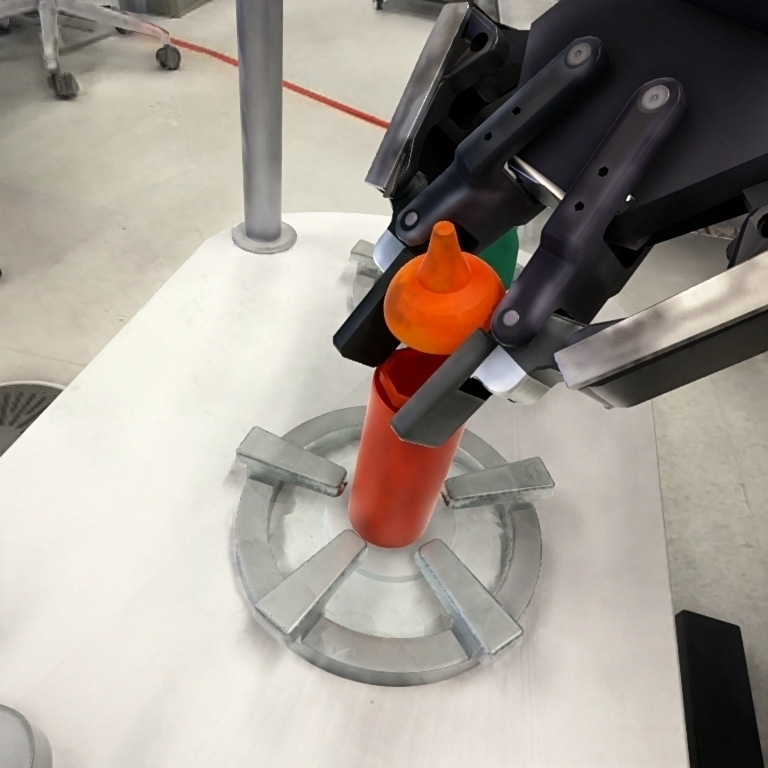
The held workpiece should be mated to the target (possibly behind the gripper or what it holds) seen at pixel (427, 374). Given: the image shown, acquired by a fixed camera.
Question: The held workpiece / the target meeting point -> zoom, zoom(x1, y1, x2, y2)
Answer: zoom(240, 80, 610, 450)
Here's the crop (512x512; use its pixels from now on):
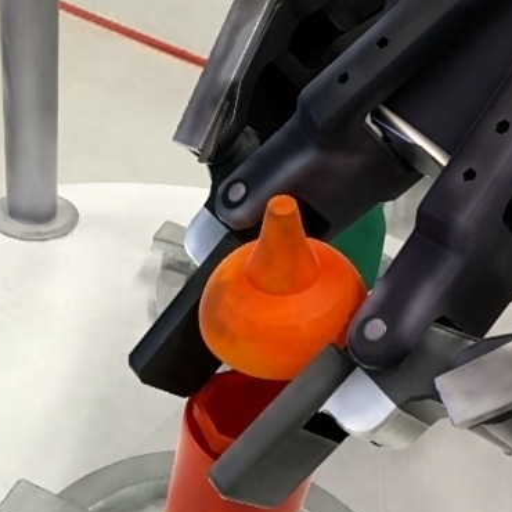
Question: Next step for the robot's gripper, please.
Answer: Tilt the held workpiece's tail end 11° to the right and 11° further from the camera, pivoting on its leading end. Then slide it straight on.
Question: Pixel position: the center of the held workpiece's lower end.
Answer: (284, 314)
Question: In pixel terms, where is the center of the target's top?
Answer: (258, 407)
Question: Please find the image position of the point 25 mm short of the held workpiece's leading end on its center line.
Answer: (279, 218)
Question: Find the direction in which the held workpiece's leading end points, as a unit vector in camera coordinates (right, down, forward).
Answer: [0.12, 0.59, 0.80]
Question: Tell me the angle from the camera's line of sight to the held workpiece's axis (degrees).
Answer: 44°
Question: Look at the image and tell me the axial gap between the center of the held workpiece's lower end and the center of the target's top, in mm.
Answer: 28.4 mm
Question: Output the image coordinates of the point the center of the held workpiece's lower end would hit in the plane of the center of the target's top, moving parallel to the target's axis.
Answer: (262, 412)
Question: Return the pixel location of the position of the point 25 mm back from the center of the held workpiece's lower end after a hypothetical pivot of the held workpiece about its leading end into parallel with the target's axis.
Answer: (308, 206)
